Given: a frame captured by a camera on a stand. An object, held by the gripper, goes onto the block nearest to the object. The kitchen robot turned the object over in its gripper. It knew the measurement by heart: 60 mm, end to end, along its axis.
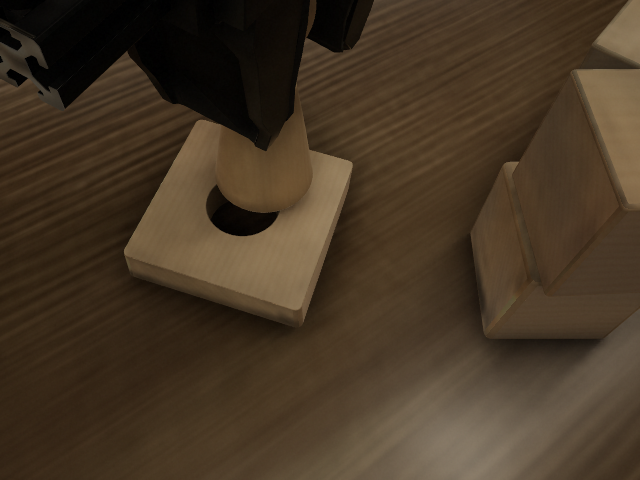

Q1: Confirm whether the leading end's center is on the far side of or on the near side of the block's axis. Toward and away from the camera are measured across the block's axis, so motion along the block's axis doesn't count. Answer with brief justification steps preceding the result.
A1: Leading end at [264, 172], block at [244, 205]
Gap along the axis ≈ 1.0 mm
Pushed straight on, it lands at [264, 175]
Its miss has a component of 29.7 px to the far side
Scale that way ≈ 3.25 px/mm
Offset = 29.7 / 3.25 = 9.1 mm
Answer: Far side

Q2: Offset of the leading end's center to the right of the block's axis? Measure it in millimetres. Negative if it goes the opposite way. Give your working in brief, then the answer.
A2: Leading end at [264, 172], block at [244, 205]
Gap along the axis ≈ 1.0 mm
Pushed straight on, it lands at [264, 175]
Its miss has a component of 21.5 px right
Scale that way ≈ 4.06 px/mm
Offset = 21.5 / 4.06 = 5.3 mm
Answer: 5.3

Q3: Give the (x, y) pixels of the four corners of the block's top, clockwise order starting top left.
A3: [198, 117], [354, 161], [300, 312], [118, 255]

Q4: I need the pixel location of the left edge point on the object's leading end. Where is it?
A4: [215, 174]

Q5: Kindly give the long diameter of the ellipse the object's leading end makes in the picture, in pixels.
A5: 97 px

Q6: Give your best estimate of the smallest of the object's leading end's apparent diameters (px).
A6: 78 px

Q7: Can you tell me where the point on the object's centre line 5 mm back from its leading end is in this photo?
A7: [263, 160]

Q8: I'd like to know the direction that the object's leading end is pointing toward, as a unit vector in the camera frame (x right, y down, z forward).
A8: [-0.06, 0.51, 0.86]

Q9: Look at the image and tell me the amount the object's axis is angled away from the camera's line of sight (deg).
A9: 37°

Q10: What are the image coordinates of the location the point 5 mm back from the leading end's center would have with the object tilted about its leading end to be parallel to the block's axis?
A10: [264, 160]

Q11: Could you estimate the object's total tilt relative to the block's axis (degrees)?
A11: 1°
